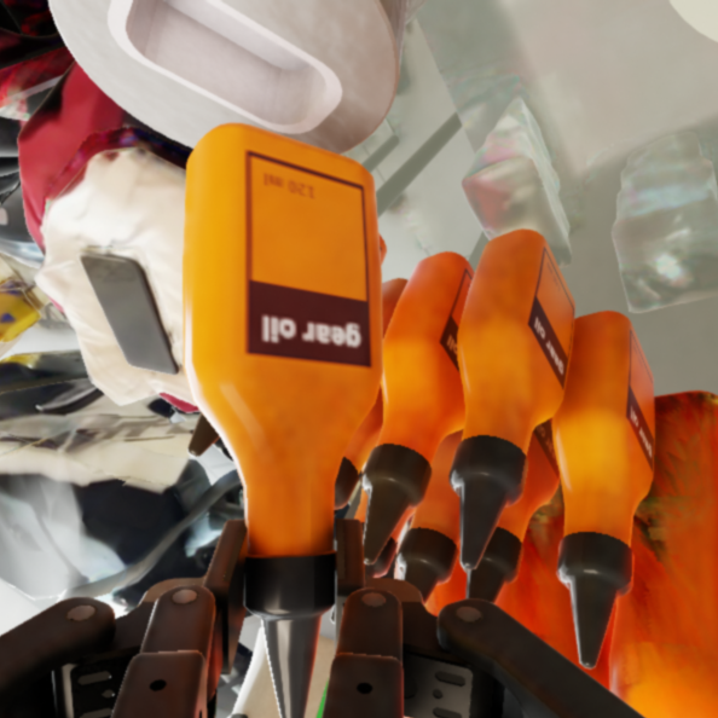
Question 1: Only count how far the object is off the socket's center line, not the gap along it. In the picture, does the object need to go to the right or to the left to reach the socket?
It needs to go to the left.
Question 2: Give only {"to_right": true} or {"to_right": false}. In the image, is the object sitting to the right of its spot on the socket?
{"to_right": true}
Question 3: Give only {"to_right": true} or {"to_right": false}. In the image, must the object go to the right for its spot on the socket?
{"to_right": false}
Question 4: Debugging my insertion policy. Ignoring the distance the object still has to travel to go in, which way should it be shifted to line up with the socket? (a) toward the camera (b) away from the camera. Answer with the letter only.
a
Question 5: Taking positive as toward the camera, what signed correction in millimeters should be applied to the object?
+8.2 mm
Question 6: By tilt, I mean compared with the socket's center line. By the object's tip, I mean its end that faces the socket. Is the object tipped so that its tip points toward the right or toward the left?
Its tip points toward the left.
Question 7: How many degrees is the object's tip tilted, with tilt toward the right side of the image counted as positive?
-10°
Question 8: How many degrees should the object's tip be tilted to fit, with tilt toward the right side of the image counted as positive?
10°
